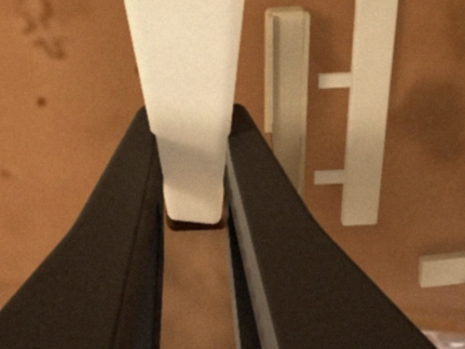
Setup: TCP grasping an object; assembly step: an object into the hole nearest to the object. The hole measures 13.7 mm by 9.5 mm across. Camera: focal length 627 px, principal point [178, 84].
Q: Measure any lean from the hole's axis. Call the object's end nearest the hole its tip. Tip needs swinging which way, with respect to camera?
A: Toward the camera.
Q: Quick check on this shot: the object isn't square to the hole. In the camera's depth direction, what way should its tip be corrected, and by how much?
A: Toward the camera, 8°
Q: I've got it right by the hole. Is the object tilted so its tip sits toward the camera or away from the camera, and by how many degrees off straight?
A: Tip away from the camera, 8°
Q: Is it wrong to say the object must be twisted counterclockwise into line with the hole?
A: No
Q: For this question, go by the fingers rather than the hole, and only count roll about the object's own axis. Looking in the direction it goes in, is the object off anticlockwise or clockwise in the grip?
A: clockwise
